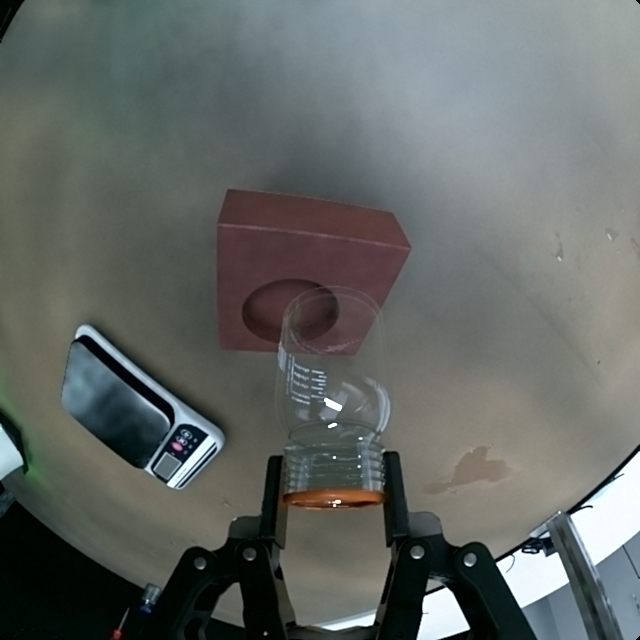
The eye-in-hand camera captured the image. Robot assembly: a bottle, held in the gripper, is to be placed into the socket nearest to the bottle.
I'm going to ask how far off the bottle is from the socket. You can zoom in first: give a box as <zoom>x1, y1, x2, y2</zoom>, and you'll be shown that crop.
<zoom>100, 230, 480, 610</zoom>
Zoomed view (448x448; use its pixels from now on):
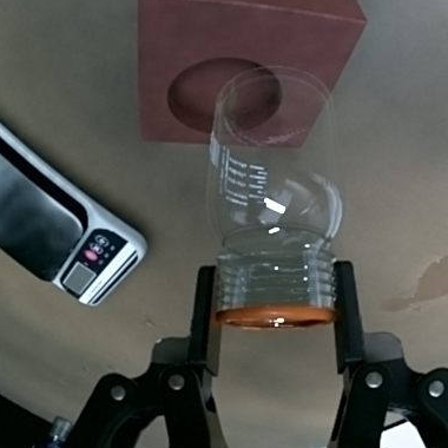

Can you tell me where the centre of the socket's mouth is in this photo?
[224, 100]

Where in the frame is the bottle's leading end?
[274, 104]

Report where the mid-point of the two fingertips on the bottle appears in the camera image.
[275, 270]

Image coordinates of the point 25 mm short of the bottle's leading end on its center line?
[275, 147]

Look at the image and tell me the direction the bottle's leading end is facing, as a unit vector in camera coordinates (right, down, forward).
[0.01, -0.76, 0.65]

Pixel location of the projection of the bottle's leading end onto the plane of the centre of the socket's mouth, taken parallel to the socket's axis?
[273, 96]

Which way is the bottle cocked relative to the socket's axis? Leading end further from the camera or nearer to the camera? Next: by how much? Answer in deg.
further, 1°

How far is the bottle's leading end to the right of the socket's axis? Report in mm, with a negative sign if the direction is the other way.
+23.7

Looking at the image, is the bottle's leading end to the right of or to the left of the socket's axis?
right

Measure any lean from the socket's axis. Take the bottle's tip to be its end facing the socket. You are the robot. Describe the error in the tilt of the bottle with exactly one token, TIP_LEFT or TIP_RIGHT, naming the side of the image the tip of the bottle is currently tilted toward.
TIP_RIGHT

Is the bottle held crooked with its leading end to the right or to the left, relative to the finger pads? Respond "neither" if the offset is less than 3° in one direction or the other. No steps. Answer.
neither
